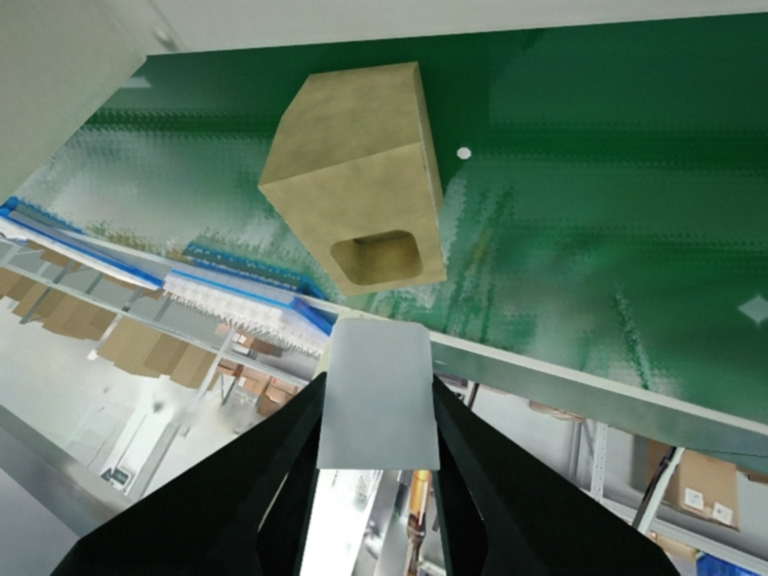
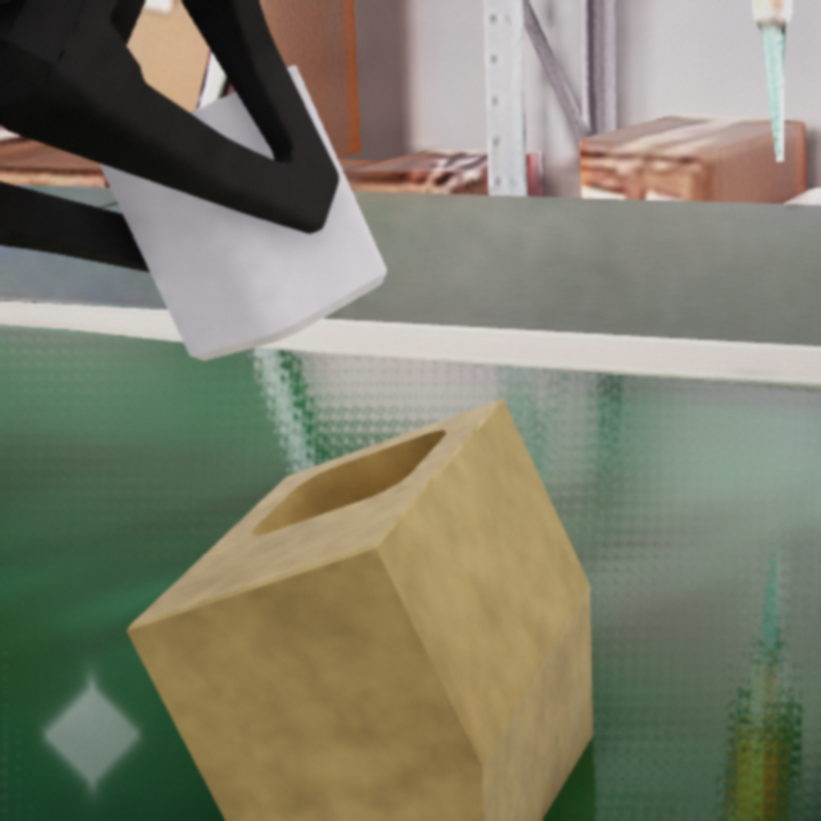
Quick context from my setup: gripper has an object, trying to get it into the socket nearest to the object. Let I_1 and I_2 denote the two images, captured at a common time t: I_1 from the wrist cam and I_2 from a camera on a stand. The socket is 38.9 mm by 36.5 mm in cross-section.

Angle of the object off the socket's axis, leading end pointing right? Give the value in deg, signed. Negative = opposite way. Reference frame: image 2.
-1
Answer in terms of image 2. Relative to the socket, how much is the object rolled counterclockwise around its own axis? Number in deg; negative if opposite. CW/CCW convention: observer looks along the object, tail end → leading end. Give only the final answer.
-25
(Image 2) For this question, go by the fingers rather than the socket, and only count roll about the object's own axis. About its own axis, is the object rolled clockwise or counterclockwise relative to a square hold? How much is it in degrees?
Clockwise, 8°
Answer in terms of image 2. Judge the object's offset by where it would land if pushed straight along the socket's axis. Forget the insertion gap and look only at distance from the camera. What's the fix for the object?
Move it toward the camera.
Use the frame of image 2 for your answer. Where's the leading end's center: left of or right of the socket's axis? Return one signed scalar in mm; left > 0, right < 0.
-4
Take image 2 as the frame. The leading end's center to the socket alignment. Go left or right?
Left
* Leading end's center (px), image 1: (378, 335)
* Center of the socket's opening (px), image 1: (378, 261)
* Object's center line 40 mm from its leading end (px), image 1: (375, 443)
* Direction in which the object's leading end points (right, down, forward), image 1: [0.01, -0.85, 0.52]
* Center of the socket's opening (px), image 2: (349, 481)
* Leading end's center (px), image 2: (291, 321)
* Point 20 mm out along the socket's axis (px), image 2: (308, 397)
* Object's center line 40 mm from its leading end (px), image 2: (210, 144)
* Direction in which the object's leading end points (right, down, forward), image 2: [0.40, 0.90, 0.19]
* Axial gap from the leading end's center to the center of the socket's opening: 35 mm
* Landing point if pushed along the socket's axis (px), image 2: (364, 471)
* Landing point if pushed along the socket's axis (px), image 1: (378, 267)
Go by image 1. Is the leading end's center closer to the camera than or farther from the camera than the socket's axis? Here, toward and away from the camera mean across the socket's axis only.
Farther
